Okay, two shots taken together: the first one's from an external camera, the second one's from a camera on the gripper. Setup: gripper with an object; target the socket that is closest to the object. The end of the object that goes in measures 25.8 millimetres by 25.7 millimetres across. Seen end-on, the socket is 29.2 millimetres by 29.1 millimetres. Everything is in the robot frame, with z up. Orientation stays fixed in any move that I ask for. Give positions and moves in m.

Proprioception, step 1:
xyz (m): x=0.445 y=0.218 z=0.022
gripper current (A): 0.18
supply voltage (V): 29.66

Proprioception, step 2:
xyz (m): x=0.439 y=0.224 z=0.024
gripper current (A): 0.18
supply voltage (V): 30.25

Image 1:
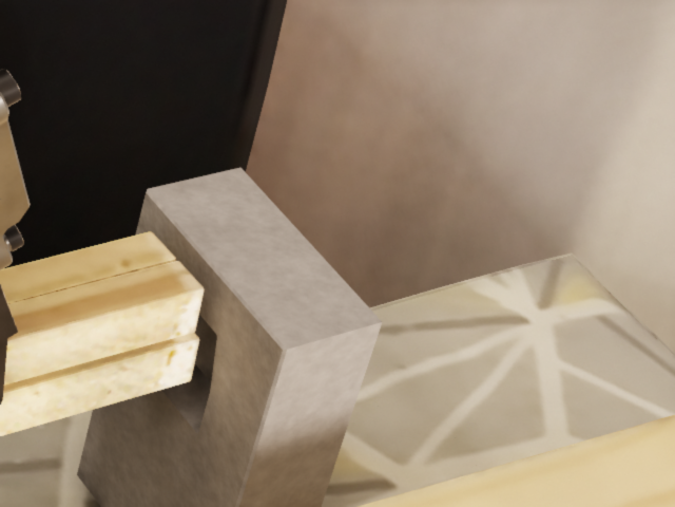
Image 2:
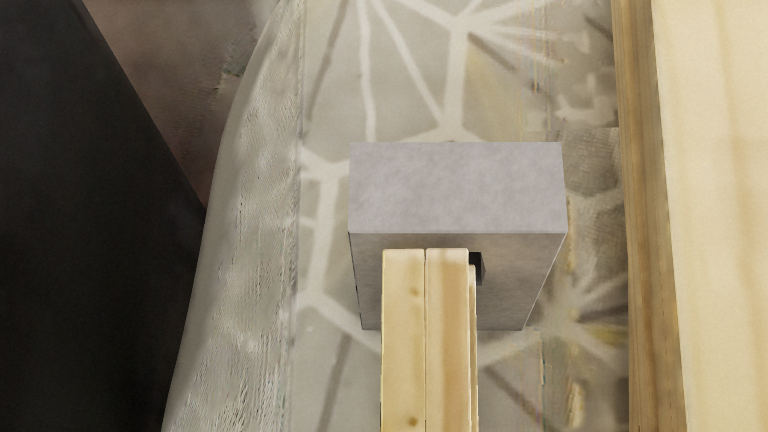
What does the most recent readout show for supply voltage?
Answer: 30.25 V

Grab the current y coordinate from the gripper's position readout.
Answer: 0.224

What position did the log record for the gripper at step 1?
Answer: x=0.445 y=0.218 z=0.022
